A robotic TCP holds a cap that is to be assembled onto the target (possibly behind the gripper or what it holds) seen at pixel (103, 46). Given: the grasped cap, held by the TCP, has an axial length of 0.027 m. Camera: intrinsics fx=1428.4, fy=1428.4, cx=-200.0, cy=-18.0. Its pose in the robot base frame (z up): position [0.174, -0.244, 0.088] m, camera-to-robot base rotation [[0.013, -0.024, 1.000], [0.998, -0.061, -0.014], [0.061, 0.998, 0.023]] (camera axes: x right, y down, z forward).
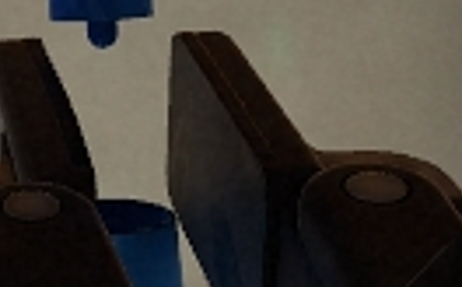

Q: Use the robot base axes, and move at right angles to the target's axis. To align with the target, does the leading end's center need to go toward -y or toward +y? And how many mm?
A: +y, 2 mm
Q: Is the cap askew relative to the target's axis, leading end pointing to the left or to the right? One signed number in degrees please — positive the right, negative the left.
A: 1
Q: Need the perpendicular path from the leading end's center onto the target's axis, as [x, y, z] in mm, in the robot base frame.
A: [8.1, 1.6, 0.0]
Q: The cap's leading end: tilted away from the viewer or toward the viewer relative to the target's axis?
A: Toward
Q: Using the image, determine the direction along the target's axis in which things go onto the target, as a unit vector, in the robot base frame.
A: [0.00, 0.00, -1.00]
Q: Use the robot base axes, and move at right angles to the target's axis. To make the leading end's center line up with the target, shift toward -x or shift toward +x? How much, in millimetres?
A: +x, 8 mm
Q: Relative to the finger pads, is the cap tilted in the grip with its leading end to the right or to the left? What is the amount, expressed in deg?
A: Unclear from this view: probably between 11° left and 17° right. I'd look again from closer, or from another side.
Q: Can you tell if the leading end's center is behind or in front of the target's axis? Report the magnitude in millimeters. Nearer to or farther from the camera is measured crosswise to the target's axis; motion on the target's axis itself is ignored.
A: Hard to tell from this view: somewhere between 19 mm in front and 3 mm behind. I'd look again from closer, or from another side.
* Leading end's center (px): (112, 214)
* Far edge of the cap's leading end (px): (111, 197)
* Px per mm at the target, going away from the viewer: 0.7
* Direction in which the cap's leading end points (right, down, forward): [-0.05, -0.99, -0.12]
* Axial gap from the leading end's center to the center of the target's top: 19 mm
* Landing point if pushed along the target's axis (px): (103, 52)
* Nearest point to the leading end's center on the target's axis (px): (112, 201)
